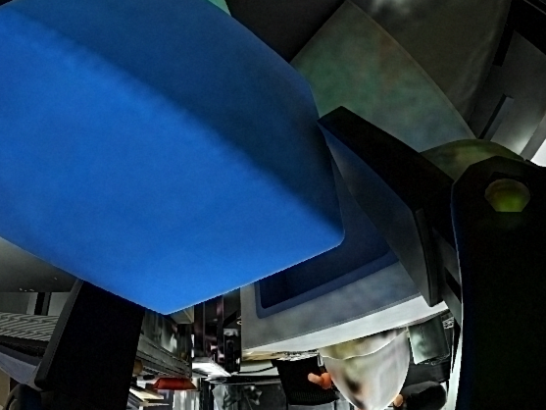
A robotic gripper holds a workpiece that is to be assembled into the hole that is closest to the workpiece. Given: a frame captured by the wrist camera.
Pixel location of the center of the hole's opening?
(302, 215)
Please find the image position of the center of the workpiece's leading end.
(241, 200)
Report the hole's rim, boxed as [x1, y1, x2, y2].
[250, 113, 392, 311]
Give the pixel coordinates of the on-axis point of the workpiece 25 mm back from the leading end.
(162, 149)
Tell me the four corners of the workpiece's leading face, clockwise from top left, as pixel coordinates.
(198, 182), (316, 82), (349, 246), (165, 318)
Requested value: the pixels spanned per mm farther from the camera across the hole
1.6
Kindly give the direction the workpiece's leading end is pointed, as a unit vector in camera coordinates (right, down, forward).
[0.79, 0.44, 0.42]
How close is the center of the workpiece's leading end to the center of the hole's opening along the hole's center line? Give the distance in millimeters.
38 mm
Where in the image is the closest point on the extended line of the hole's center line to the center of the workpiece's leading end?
(217, 183)
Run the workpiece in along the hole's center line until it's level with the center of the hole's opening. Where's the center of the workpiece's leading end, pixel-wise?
(334, 233)
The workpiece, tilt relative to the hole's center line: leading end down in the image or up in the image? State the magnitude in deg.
13° down
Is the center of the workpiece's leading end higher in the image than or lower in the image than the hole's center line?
lower
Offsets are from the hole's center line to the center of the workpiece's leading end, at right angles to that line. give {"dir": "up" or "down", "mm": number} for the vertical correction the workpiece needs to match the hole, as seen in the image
{"dir": "up", "mm": 2}
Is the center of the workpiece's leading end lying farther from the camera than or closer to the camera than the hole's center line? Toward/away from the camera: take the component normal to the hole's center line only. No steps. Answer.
closer
